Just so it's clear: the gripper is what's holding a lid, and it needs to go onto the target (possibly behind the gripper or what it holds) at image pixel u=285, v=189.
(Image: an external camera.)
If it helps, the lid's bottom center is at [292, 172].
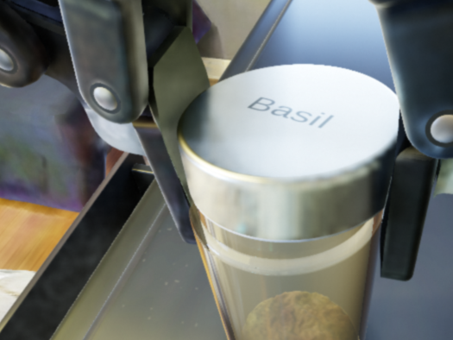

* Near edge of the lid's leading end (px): [298, 243]
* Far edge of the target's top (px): [281, 127]
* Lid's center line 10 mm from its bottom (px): [290, 130]
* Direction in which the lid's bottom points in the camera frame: [0.07, 0.67, 0.73]
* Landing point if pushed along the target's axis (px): [293, 187]
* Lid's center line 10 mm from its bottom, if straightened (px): [290, 133]
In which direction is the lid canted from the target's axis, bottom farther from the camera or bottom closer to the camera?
Closer
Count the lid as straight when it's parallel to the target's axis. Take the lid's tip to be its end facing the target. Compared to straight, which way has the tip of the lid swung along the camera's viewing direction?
Toward the camera
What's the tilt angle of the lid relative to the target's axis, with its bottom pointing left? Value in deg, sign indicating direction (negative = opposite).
1
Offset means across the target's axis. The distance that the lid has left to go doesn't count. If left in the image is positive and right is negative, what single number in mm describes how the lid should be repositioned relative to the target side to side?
+2 mm
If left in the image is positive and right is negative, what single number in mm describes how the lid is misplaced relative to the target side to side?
-2 mm
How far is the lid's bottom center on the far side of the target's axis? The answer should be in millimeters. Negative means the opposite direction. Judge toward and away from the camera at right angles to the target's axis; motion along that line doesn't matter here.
0
